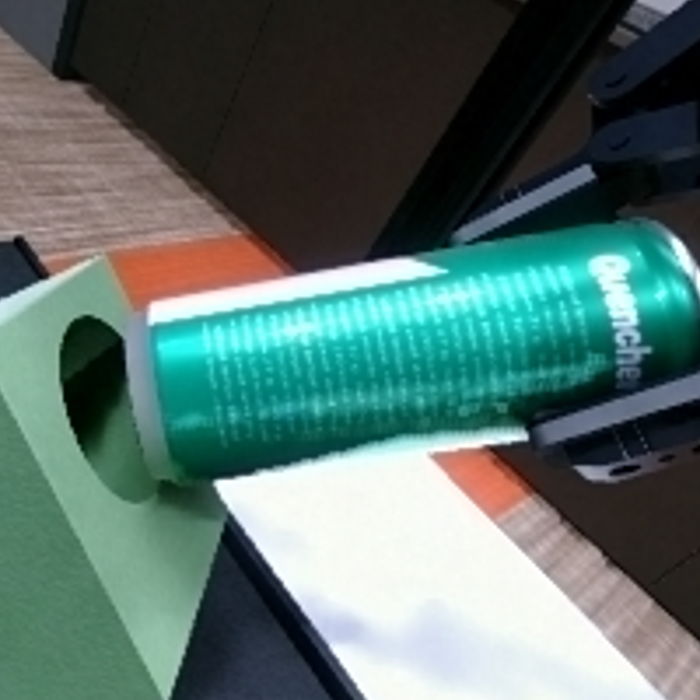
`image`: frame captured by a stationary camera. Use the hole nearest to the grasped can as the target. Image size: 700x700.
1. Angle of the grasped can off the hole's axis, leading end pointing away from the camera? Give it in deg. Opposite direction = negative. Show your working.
If it were straight, the grasped can would be seen about 66° from end-on
It's seen about 82° from end-on
Its back end leans 82 - 66 = 16° away from the camera, so its leading end points toward the camera
Answer: -16
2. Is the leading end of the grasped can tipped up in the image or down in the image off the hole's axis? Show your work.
Leading end at (141, 396)
50 mm back along its center line: (319, 368)
If it were straight, that would be at (309, 338)
The difference has a component of 33.0 px down in the image
At about 3.79 px/mm, that's 33.0 / 3.79 = 8.7 mm
Its back end leans asin(8.7 / 50) = 10° that way, so its leading end points up in the image
Answer: up
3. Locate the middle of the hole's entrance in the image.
(116, 406)
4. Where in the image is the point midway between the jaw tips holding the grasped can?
(512, 342)
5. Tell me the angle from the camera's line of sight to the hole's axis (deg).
64
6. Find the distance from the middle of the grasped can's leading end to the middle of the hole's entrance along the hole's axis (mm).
8.5
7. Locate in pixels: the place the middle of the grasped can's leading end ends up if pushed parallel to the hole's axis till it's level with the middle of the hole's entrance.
(115, 405)
